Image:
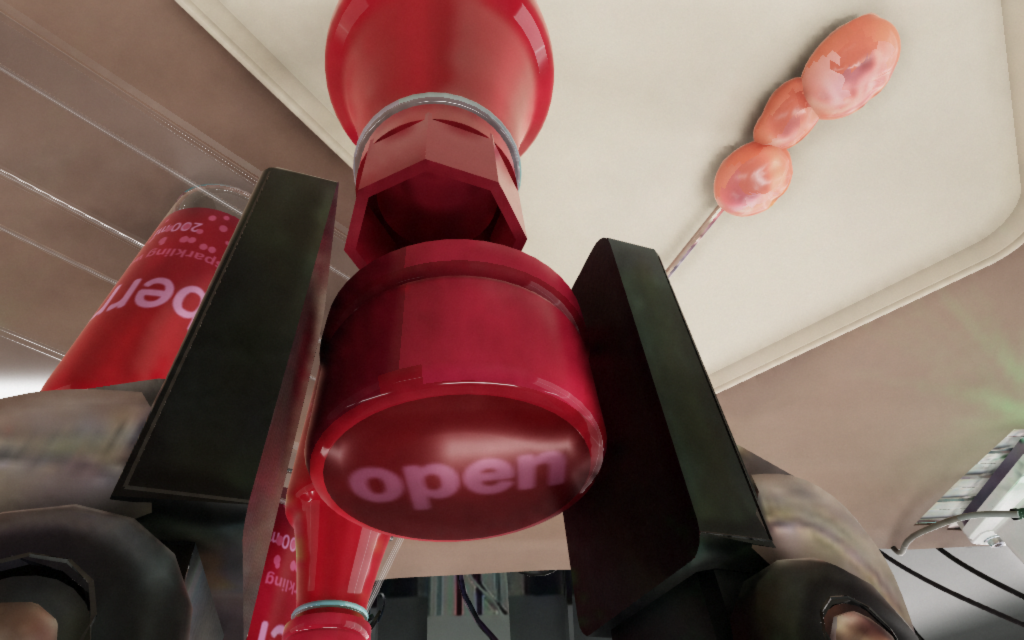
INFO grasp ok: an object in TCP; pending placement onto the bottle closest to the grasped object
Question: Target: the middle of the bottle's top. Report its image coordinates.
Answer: (436, 244)
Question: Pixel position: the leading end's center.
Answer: (457, 344)
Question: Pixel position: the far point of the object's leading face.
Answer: (455, 421)
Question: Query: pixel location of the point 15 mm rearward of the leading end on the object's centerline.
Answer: (460, 456)
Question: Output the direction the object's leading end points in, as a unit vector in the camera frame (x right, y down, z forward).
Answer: [-0.09, -0.68, 0.73]
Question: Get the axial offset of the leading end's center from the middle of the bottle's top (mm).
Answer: 16.3 mm
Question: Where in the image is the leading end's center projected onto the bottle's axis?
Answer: (433, 326)
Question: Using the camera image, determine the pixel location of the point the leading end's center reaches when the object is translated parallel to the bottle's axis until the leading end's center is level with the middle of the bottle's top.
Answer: (456, 261)
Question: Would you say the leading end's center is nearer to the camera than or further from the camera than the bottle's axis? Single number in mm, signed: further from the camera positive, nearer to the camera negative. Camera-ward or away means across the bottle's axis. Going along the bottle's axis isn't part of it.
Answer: 2.7
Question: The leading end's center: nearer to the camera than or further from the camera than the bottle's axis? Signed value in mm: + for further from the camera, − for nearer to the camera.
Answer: 2.7
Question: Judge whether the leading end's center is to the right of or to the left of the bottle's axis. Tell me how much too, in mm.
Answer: right, 2.7 mm
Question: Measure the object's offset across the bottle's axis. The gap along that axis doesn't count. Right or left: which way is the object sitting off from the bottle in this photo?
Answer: right
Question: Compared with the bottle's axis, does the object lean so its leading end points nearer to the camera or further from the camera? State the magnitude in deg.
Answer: nearer, 1 degree
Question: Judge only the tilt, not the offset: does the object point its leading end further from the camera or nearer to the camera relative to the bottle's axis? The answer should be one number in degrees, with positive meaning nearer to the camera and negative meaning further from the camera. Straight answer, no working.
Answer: 1
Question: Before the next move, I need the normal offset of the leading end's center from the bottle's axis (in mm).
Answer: 3.8 mm
